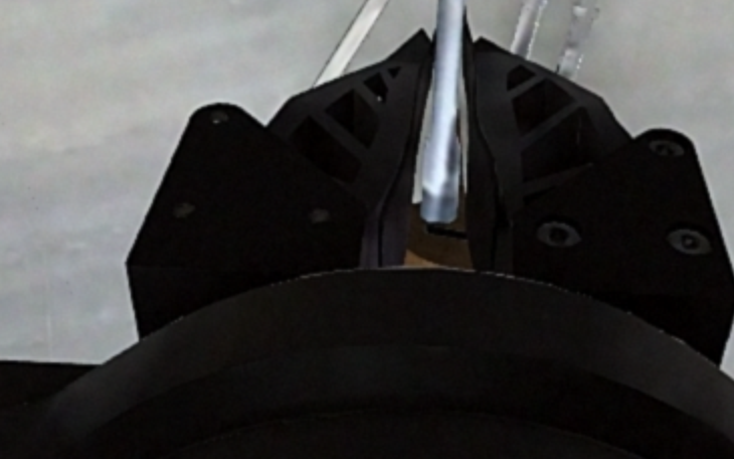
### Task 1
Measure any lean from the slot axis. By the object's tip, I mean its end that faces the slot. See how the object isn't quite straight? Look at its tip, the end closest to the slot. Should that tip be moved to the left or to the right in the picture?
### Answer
Left
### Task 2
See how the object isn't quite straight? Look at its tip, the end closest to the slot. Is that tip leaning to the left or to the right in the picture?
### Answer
Right
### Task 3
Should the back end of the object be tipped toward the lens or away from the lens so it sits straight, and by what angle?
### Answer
Away from the lens, 6°
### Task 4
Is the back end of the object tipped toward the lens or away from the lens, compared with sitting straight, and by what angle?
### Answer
Toward the lens, 6°
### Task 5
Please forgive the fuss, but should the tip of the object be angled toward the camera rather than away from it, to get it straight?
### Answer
Yes
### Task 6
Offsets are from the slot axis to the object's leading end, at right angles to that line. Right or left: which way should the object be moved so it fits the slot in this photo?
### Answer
right
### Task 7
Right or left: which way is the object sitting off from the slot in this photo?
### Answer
left
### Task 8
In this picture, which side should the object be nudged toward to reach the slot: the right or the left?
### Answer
It should be nudged toward the right.
